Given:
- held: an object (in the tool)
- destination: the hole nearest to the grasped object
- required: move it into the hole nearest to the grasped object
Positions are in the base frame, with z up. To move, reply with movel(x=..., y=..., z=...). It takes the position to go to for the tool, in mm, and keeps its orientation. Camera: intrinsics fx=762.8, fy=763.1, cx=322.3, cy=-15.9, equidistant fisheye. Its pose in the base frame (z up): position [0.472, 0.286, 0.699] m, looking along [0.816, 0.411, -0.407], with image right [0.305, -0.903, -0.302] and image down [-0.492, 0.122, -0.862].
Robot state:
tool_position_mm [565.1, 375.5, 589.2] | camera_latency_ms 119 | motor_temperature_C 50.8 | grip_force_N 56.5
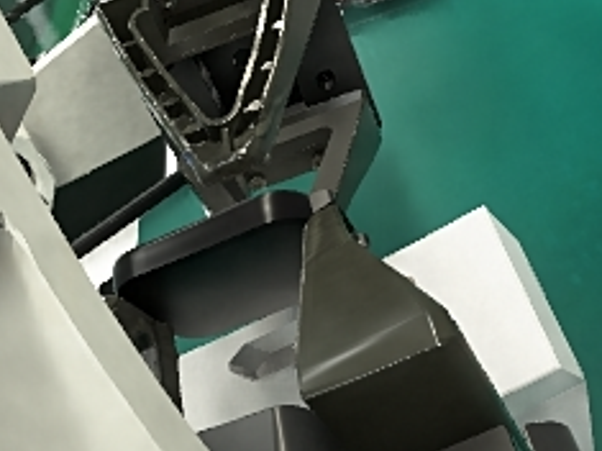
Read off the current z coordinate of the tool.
589.2
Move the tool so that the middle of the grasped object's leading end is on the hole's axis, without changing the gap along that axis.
movel(x=563.0, y=376.6, z=588.1)
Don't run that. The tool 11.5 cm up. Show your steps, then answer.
Now at [565.1, 375.5, 589.2]
Move by [0.0, 0.0, 115.0]
x: 565.1 + 0.0 = 565.1
y: 375.5 + 0.0 = 375.5
z: 589.2 + 115.0 = 704.2
Final answer: movel(x=565.1, y=375.5, z=704.2)
